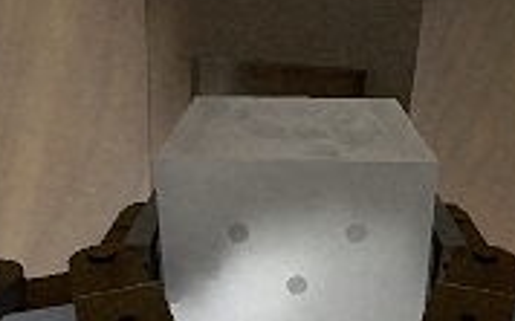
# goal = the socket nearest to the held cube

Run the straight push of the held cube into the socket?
Not yet. Turn the held cube 3° clockwise, as seen from its rear end. Move the held cube 0.004 m to the left and 0.005 m toward the viewer. Then guide it straight in.

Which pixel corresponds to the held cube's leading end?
(295, 191)

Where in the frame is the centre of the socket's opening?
(279, 152)

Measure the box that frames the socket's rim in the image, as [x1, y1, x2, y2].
[190, 56, 376, 236]

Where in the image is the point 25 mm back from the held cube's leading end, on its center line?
(296, 228)

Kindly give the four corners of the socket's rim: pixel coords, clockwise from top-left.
(190, 56), (376, 69), (358, 236), (190, 228)

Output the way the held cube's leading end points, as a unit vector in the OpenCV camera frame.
[-0.05, -0.39, 0.92]

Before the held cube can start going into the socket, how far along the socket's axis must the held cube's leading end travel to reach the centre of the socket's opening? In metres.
Hard to tell at this size: about 0.017 to 0.038 m. A closer look would settle it.

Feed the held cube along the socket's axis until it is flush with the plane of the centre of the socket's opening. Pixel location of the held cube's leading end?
(294, 166)

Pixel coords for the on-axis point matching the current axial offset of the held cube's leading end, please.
(279, 175)

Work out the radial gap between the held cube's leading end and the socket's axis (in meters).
0.006
